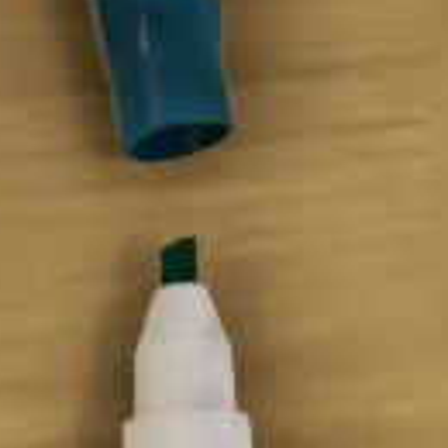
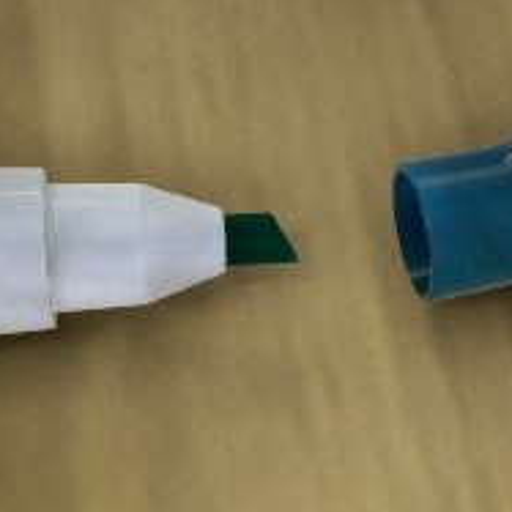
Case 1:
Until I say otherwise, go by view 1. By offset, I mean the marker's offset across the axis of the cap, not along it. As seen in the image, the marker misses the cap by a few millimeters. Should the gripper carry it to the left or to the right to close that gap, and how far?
To the right, 2 mm
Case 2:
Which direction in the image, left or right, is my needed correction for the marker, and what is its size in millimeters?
Right, 2 mm
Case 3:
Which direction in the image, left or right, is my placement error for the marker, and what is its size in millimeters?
Left, 2 mm
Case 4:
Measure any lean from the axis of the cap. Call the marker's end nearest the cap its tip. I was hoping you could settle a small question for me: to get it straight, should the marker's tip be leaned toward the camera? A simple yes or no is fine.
Yes
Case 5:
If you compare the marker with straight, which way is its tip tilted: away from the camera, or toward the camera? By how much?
Away from the camera, 5 degrees
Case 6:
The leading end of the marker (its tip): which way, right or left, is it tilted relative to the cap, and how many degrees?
Right, 7°
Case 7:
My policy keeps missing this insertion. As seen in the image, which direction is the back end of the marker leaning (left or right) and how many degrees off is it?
Left, 7 degrees
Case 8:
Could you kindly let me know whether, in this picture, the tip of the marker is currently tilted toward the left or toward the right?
The tip is tilted toward the right.
